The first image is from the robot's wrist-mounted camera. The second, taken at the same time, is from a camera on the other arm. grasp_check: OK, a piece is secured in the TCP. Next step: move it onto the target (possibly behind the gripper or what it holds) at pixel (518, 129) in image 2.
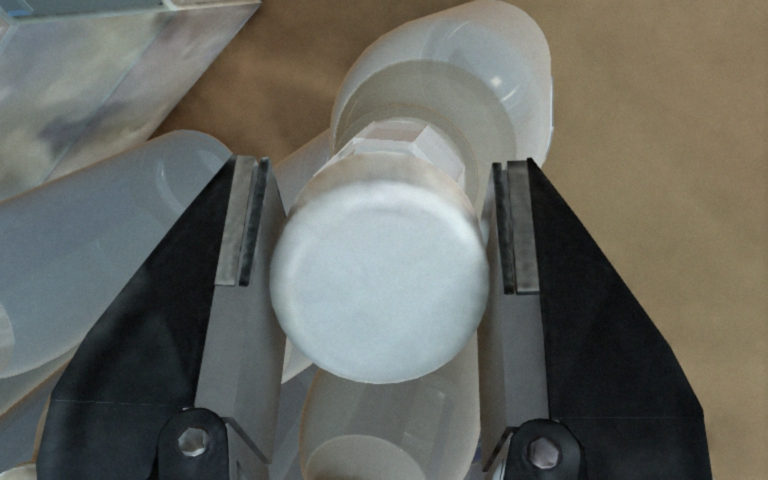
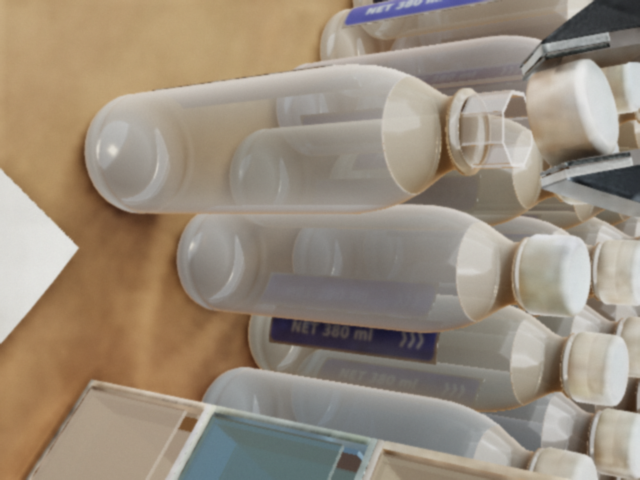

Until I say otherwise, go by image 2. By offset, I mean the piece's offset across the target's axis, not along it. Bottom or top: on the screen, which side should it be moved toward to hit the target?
bottom
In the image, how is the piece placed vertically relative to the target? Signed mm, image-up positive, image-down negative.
+1.9 mm
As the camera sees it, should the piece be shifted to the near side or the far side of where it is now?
the near side
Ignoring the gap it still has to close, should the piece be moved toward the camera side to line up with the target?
Yes
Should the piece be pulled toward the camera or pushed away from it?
pulled
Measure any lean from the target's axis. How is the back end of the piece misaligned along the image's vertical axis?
Tilted up
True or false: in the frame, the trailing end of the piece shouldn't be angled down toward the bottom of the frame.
False
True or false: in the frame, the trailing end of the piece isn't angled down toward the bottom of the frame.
True
